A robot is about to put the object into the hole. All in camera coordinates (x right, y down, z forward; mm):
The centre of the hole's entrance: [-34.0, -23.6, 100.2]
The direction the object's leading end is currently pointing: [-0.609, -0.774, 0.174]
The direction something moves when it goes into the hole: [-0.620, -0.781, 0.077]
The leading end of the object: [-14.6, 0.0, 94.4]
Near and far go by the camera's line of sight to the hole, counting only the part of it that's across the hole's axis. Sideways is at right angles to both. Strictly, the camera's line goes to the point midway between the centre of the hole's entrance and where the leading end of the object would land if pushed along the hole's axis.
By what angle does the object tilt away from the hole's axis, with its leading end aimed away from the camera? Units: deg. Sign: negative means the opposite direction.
6
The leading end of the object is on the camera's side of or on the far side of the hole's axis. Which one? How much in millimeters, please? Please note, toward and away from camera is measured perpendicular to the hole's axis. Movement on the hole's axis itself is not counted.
camera's side, 3.6 mm
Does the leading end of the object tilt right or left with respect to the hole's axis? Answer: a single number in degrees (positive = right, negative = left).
1
